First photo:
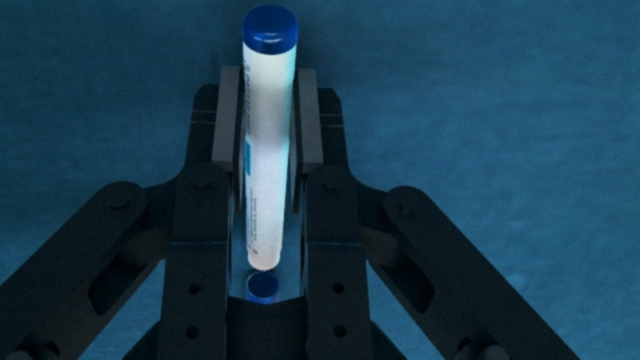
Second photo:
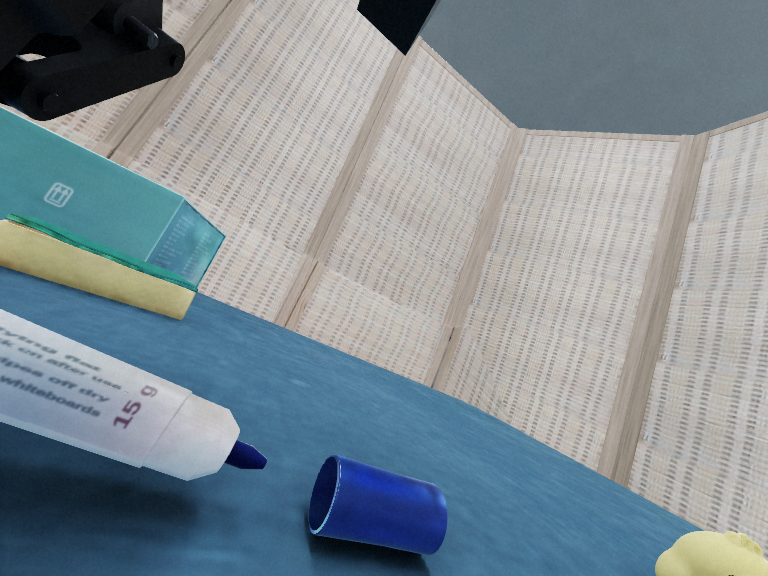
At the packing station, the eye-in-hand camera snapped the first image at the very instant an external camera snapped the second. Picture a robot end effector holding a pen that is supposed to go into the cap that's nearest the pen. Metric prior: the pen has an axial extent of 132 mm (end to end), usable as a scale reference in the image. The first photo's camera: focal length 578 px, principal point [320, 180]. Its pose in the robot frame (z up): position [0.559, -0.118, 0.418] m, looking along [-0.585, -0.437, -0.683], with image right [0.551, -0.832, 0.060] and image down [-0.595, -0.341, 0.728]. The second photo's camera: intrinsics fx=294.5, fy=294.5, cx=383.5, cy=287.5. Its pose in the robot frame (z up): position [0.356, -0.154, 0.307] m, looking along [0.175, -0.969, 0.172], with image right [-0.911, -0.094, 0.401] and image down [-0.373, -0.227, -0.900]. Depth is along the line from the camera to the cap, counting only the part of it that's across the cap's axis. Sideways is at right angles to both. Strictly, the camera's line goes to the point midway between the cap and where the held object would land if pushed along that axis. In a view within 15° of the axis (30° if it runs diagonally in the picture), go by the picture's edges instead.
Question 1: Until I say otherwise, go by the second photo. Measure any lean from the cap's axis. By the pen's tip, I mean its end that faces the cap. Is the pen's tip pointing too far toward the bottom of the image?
Yes
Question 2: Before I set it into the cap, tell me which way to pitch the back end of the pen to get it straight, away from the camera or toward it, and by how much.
Away from the camera by 3°
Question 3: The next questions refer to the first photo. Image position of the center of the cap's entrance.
[262, 284]
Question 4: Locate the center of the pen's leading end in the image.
[263, 270]
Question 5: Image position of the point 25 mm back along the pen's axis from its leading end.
[264, 239]
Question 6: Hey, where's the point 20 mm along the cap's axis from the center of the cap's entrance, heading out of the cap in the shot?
[263, 258]
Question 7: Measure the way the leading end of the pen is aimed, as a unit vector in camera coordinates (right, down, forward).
[-0.09, 0.61, 0.79]
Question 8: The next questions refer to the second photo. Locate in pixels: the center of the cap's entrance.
[323, 491]
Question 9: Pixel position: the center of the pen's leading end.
[264, 464]
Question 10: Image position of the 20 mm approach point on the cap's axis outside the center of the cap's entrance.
[233, 469]
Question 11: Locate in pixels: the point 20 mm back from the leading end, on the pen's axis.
[168, 427]
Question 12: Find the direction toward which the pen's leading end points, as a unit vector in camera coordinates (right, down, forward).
[0.80, 0.53, 0.29]
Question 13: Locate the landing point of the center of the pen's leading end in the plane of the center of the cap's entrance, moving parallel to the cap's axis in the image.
[327, 480]
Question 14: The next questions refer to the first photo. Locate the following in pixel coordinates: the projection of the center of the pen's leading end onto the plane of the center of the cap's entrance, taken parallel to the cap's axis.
[262, 288]
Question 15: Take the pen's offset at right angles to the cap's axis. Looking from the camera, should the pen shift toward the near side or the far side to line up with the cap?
Far side
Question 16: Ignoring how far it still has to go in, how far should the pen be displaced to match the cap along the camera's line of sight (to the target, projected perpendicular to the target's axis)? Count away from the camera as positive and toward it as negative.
+2.4 mm
